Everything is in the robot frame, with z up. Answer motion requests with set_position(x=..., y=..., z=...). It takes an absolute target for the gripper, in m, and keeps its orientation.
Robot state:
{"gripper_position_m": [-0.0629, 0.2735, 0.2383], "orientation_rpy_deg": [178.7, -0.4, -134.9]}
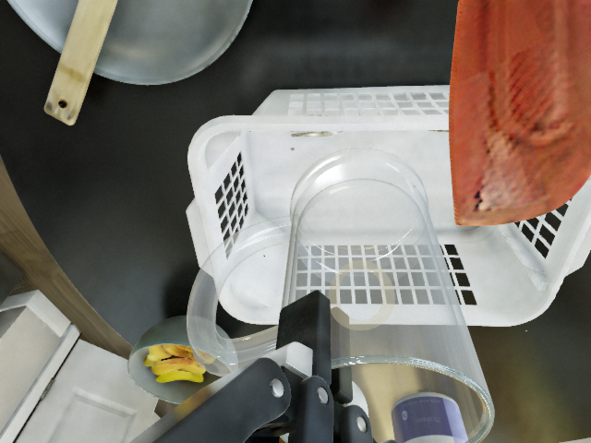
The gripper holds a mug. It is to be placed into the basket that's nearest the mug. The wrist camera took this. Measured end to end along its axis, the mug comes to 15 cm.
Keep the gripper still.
set_position(x=-0.0629, y=0.2735, z=0.2383)

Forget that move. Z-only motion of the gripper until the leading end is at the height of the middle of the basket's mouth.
set_position(x=-0.0629, y=0.2735, z=0.2358)
